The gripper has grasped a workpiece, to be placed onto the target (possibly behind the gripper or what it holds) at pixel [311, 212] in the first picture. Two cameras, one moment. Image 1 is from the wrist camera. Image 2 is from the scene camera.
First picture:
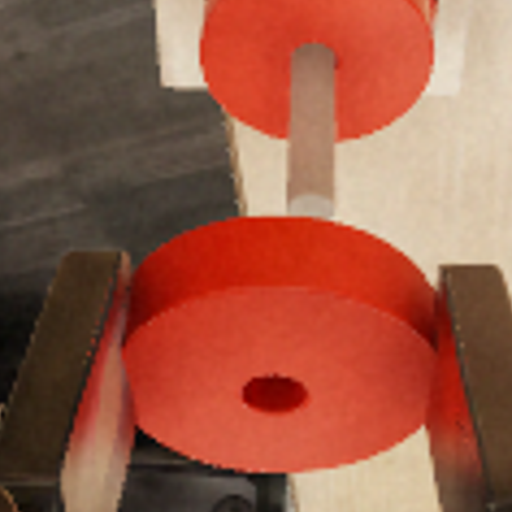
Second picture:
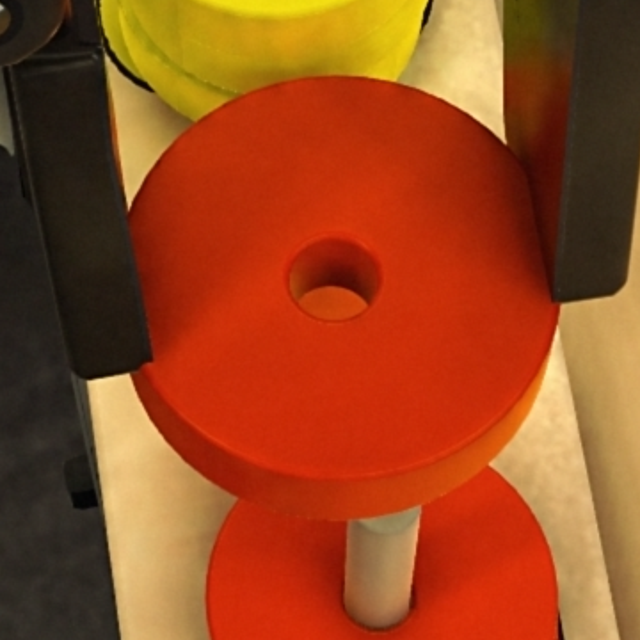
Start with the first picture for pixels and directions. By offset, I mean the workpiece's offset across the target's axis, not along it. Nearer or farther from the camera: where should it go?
farther
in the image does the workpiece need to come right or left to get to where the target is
right
